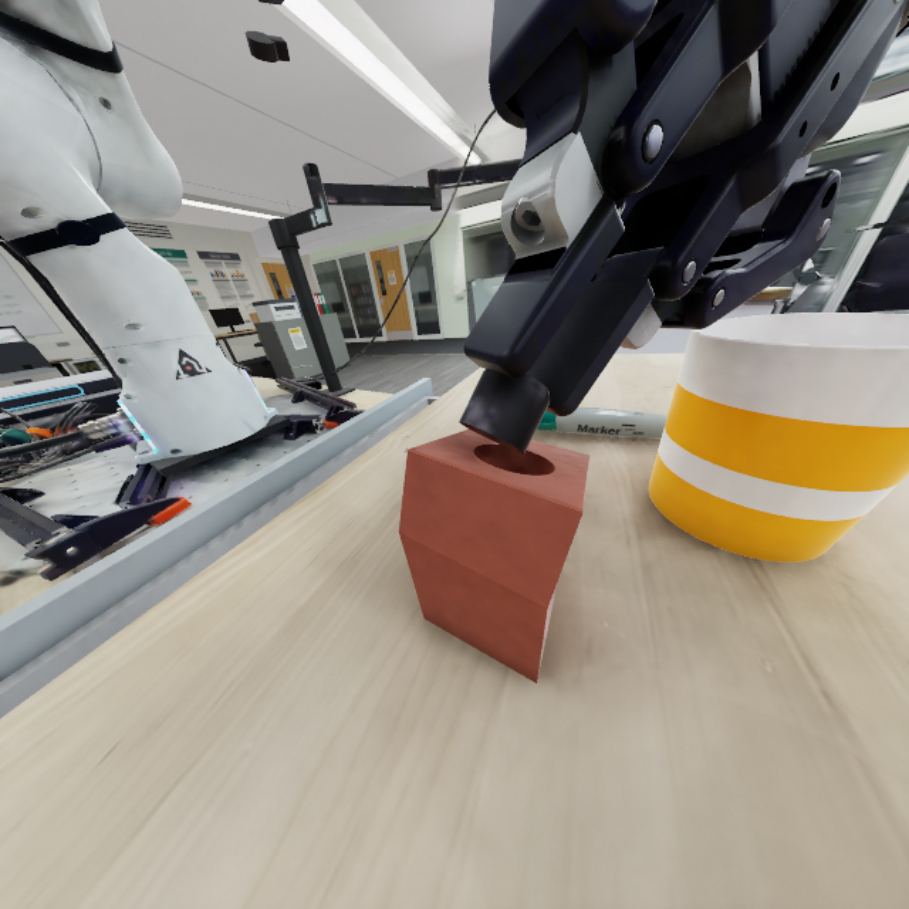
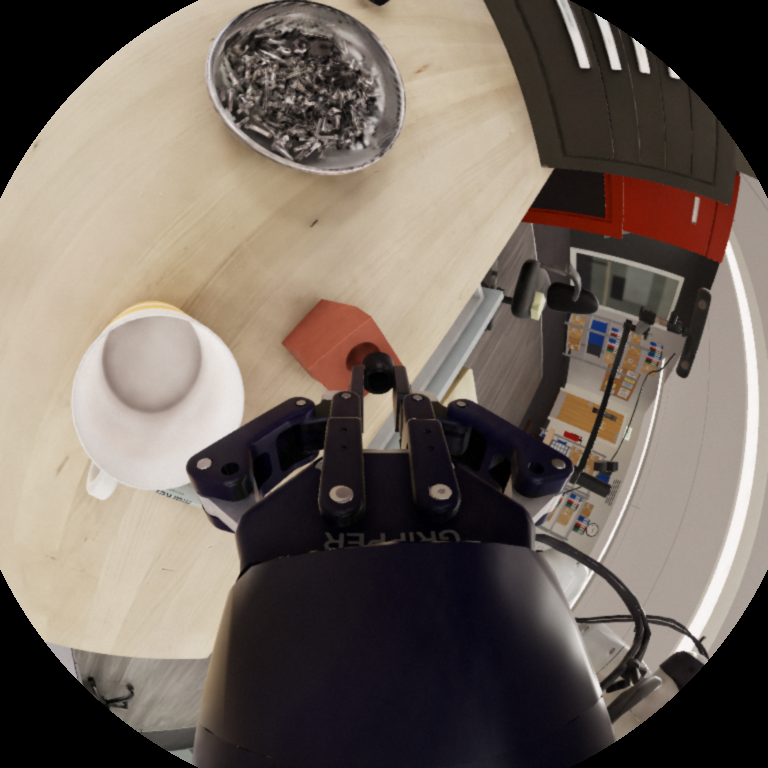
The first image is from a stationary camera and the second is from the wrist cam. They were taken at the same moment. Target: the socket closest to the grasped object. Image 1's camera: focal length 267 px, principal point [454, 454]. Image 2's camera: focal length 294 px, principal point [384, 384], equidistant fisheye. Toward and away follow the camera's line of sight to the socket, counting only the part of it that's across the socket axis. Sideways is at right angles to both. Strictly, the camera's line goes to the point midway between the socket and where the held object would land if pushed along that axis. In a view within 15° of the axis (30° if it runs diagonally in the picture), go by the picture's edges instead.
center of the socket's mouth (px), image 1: [513, 457]
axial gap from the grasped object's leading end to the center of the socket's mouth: 5.0 mm
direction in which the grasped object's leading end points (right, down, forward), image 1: [-0.44, 0.90, 0.04]
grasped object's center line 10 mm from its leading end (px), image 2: [378, 374]
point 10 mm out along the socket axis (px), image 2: [370, 366]
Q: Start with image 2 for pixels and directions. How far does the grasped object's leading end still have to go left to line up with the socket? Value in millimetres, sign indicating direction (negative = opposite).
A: +3.2
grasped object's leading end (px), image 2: [377, 366]
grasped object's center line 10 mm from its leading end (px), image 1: [507, 405]
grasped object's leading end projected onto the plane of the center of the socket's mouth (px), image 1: [487, 454]
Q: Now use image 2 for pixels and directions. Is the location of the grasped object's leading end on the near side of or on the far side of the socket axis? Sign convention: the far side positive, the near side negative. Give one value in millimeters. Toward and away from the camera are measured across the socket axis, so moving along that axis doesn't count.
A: +7.0
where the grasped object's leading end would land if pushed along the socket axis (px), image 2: [374, 362]
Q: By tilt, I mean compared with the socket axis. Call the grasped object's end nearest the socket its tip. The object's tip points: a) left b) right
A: b
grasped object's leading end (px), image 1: [491, 437]
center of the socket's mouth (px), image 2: [363, 359]
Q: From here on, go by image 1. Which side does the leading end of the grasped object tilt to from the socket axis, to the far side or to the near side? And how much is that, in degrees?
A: 19 deg to the near side
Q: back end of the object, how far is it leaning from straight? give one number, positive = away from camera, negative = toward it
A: +19°
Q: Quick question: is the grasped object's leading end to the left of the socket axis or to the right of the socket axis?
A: left
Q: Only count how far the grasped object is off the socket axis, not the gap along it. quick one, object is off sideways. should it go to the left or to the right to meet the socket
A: to the right
